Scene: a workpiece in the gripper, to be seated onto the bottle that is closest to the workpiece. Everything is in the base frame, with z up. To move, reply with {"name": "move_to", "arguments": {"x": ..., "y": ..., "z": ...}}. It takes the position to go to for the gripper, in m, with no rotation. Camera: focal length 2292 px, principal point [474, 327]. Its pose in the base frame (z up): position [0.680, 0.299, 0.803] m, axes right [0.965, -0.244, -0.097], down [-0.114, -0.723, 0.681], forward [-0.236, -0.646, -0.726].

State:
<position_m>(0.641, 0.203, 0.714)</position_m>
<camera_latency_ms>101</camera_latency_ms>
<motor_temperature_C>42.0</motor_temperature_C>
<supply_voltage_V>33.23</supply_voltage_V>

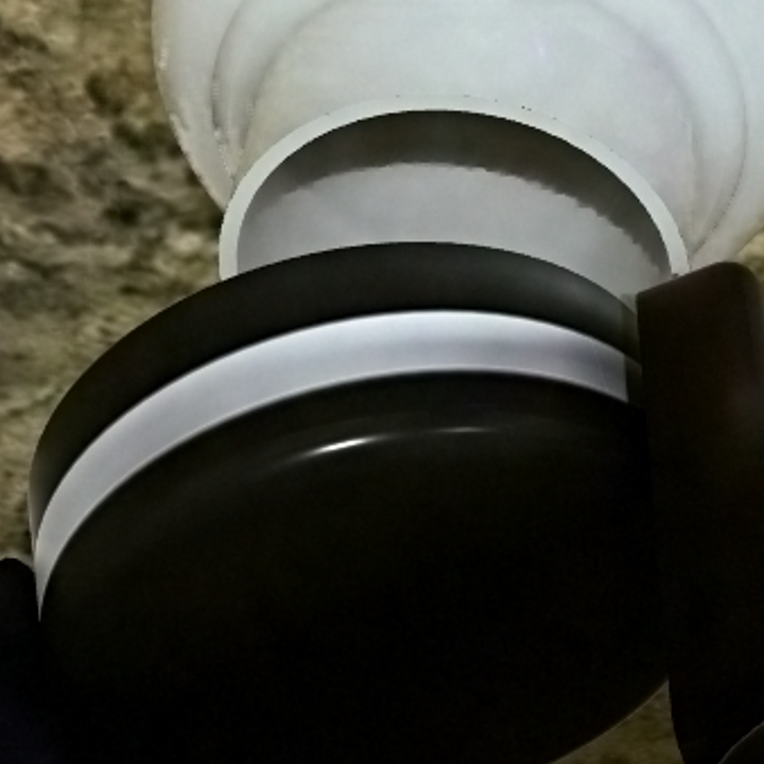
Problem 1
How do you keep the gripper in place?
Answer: {"name": "move_to", "arguments": {"x": 0.641, "y": 0.203, "z": 0.714}}
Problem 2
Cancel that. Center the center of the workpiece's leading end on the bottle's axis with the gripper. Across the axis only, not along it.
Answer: {"name": "move_to", "arguments": {"x": 0.645, "y": 0.203, "z": 0.714}}
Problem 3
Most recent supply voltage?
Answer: 33.23 V
